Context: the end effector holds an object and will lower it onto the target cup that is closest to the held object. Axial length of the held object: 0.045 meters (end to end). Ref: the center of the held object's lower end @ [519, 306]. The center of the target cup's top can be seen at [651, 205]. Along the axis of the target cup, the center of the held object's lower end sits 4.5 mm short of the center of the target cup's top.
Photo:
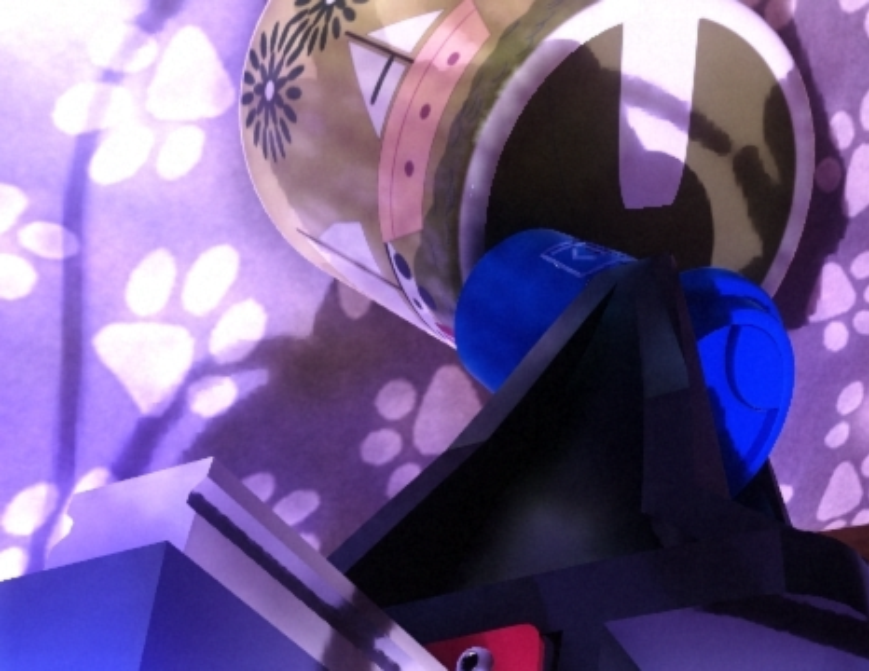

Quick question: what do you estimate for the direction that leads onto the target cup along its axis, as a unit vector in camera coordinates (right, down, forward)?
[-0.54, -0.32, 0.78]
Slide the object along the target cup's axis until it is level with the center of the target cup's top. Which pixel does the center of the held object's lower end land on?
[505, 297]
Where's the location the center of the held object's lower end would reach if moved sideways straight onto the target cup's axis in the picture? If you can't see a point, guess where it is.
[666, 212]
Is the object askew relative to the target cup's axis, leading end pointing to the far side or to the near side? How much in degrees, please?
Near side, 8 deg
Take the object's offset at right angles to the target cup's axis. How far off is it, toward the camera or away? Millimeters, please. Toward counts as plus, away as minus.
+18.7 mm
